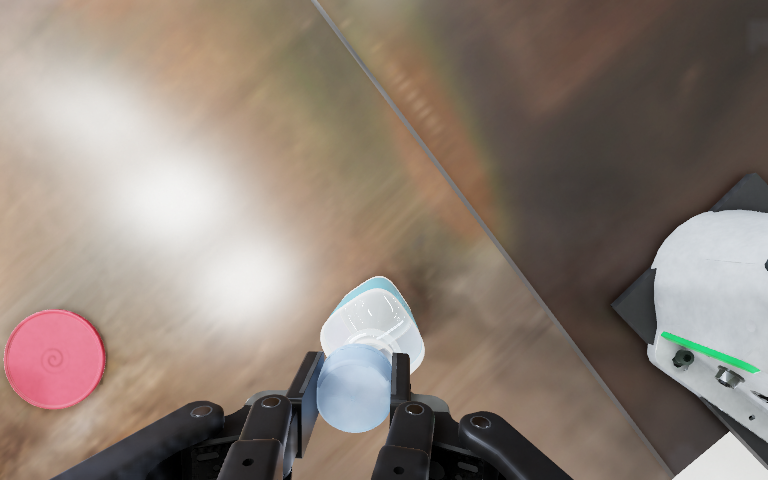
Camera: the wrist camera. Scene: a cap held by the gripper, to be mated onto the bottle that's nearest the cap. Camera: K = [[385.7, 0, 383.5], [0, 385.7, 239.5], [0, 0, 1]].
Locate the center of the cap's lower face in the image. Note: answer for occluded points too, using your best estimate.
(357, 377)

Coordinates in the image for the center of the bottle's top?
(369, 371)

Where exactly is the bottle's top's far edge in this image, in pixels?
(365, 400)

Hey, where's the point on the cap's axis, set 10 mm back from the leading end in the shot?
(355, 390)

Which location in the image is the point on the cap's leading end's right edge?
(393, 383)

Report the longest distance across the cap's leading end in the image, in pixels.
74

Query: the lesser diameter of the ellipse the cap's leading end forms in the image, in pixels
68

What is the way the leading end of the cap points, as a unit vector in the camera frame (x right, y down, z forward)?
[0.03, -0.15, 0.99]

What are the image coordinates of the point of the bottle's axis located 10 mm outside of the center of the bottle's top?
(368, 379)

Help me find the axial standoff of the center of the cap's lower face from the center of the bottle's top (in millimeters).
16.9

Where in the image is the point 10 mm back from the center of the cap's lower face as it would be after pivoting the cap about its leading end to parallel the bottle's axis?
(355, 386)

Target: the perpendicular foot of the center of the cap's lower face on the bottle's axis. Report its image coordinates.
(367, 384)

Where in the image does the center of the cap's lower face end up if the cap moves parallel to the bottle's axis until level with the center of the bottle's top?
(359, 364)

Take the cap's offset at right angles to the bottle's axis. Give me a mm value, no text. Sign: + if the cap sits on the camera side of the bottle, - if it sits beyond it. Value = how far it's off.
2.5

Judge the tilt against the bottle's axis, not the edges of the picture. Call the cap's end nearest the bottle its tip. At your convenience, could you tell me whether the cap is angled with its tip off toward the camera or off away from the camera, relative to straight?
Toward

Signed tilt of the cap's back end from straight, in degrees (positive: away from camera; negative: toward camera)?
+9°

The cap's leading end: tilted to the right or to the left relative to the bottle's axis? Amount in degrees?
0°

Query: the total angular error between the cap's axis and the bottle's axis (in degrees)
9
